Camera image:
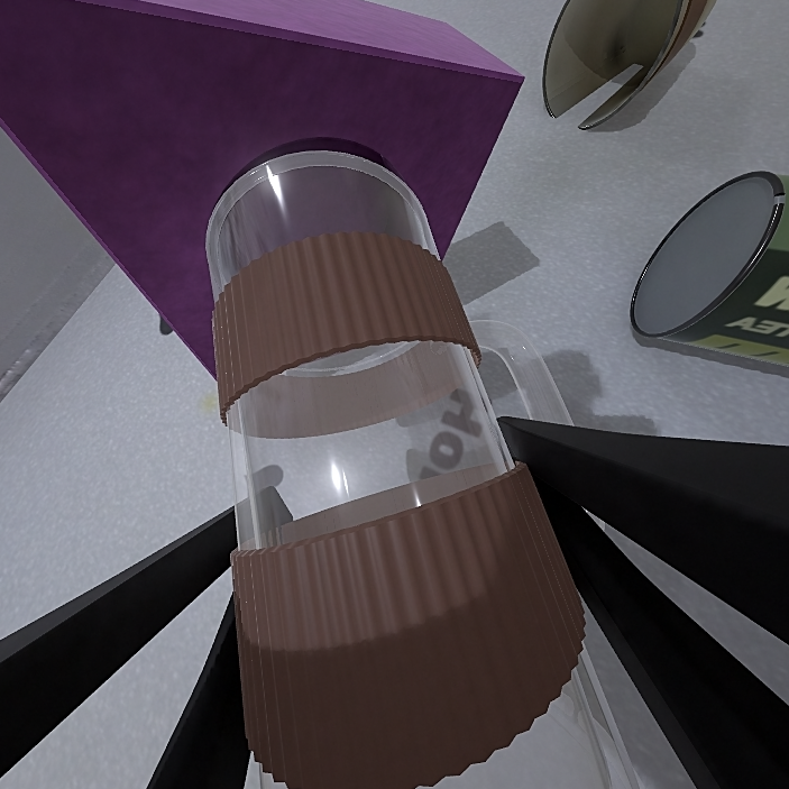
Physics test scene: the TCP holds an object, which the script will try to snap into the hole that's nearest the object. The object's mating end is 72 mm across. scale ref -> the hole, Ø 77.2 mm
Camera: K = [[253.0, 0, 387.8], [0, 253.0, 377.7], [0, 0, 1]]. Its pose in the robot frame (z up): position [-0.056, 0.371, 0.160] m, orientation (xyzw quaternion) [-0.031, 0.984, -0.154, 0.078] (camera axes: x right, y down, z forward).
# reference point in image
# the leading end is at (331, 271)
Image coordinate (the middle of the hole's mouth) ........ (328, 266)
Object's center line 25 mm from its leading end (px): (345, 331)
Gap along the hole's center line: 9 mm
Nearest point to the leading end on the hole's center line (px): (336, 281)
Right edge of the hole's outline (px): (417, 219)
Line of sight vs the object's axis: 45 degrees
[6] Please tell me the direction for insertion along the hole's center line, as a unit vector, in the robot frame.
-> [0.52, -0.86, 0.00]
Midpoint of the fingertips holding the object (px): (386, 472)
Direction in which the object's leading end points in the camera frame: [-0.26, -0.90, 0.34]
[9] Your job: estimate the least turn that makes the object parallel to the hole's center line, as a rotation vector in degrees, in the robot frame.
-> [0, 0, 11]
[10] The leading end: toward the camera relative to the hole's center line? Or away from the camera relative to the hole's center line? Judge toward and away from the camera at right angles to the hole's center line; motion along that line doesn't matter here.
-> Toward
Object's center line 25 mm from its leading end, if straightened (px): (359, 325)
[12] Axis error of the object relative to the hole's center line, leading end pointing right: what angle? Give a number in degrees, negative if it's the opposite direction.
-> 11
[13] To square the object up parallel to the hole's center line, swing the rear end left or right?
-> Right
